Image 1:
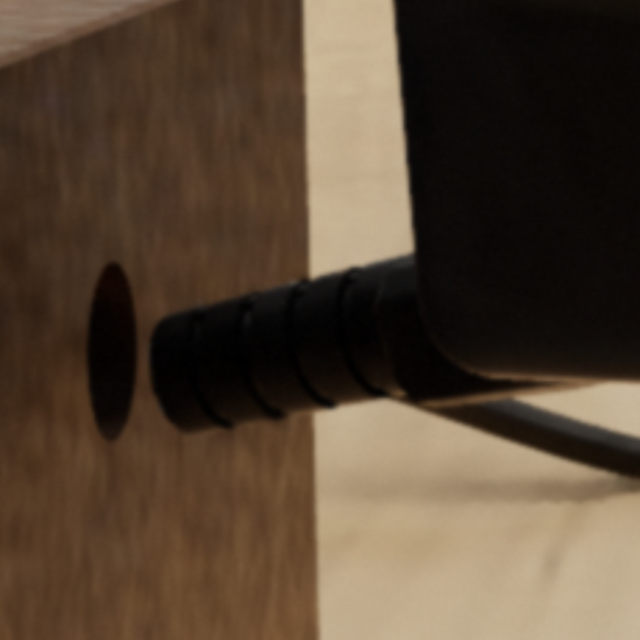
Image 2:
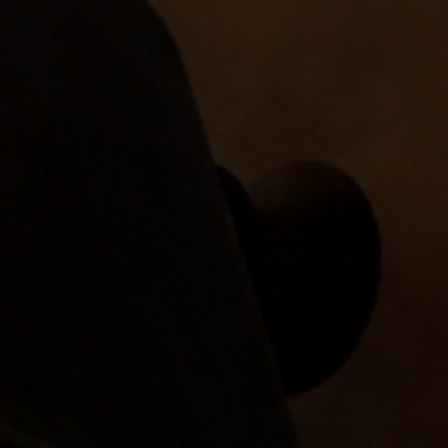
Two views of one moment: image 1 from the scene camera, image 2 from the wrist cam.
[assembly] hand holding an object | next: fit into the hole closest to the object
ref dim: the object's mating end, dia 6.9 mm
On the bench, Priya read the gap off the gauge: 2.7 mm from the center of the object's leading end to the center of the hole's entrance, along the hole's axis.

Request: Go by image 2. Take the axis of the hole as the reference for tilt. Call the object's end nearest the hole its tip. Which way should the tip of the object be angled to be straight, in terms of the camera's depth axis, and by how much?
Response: Toward the camera, 18°

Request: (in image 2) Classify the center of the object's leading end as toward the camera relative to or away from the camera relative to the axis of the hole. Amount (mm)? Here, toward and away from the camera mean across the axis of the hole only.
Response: 2.6 mm away

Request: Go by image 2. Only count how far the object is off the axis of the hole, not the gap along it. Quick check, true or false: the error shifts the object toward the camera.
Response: False

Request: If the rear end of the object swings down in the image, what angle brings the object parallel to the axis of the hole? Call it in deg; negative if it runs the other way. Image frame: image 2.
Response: -5

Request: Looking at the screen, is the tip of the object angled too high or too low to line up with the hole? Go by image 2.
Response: Too high

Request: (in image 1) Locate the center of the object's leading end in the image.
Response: (175, 376)

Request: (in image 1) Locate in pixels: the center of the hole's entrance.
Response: (112, 352)

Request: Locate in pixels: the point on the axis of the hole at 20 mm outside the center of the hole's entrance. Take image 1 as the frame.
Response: (495, 357)

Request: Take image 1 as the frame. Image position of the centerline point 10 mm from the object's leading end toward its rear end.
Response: (344, 337)

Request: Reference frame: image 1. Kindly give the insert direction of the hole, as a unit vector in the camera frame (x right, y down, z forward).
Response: [-0.94, -0.01, 0.34]

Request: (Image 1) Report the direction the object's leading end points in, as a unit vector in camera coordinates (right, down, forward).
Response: [-0.81, 0.21, 0.55]

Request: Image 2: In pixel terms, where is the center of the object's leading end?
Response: (193, 241)

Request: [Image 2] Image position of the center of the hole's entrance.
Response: (288, 277)

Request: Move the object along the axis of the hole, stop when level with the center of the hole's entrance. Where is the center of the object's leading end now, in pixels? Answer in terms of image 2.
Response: (244, 259)

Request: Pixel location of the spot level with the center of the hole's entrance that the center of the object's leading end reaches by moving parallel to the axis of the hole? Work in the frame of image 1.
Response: (124, 375)

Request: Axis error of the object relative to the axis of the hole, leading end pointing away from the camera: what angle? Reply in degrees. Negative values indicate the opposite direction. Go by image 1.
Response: 14

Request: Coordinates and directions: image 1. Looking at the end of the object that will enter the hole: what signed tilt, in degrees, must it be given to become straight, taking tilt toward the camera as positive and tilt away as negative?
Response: 14°
